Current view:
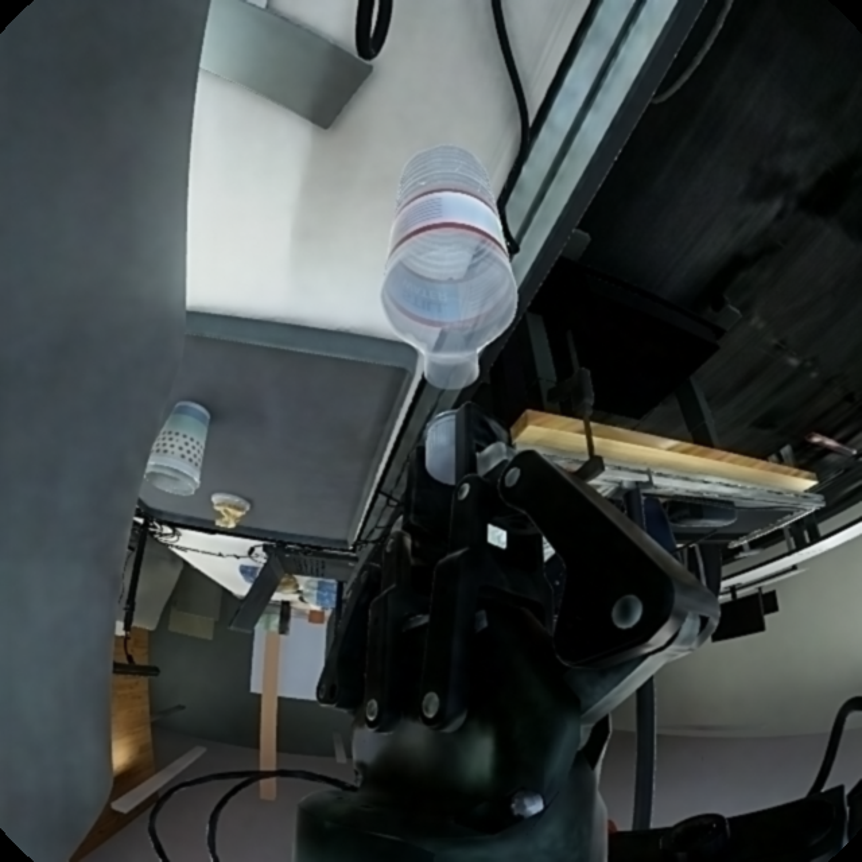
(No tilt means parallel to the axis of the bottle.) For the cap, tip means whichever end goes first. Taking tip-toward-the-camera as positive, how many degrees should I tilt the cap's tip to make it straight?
13 degrees
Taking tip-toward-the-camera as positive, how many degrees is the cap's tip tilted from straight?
-13 degrees
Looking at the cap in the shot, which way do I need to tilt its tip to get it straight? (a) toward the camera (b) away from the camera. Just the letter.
a
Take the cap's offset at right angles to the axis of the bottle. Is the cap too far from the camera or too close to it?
Too far from the camera, by 11.1 mm.
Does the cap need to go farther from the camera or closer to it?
Closer to the camera, by 11.1 mm.
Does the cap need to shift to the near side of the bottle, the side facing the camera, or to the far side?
near
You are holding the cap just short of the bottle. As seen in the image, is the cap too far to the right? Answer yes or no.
Yes
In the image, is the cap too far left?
No
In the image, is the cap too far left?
No
